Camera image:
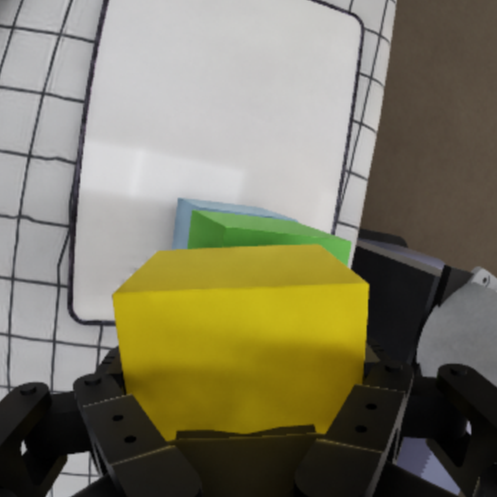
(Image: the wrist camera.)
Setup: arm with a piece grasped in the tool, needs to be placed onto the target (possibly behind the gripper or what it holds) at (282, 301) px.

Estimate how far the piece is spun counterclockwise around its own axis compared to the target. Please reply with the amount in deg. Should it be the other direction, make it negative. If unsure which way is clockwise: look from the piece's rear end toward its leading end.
10
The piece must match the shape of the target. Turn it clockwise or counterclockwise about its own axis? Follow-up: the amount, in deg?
clockwise, 10°
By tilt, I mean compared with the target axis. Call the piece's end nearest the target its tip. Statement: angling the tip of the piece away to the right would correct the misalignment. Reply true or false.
false
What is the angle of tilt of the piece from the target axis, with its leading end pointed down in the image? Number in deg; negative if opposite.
3
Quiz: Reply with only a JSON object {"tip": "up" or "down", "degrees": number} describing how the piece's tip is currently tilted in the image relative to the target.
{"tip": "down", "degrees": 3}
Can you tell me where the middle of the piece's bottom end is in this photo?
(241, 324)
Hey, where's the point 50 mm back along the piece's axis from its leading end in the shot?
(244, 373)
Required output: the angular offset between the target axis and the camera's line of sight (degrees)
32°
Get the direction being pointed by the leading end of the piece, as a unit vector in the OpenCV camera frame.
[-0.04, -0.27, 0.96]
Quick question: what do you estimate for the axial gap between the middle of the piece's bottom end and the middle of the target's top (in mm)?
17.3 mm
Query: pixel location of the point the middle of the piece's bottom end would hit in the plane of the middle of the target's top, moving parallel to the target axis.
(229, 311)
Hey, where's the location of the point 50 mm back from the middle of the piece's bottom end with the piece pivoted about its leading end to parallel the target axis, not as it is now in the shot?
(290, 376)
